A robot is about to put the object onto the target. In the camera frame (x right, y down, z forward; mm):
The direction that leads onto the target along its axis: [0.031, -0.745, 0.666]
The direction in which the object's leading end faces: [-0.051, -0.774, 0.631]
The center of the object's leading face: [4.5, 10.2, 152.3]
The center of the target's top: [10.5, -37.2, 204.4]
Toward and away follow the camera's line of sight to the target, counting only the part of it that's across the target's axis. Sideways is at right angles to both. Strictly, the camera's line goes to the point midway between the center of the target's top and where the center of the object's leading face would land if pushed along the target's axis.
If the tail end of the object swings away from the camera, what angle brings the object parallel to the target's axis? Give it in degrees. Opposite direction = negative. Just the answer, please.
-3

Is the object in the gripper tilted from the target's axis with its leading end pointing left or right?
left

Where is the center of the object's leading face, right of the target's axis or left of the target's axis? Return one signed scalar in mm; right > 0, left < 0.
-4

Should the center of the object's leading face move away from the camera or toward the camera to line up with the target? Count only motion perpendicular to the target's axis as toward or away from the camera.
away
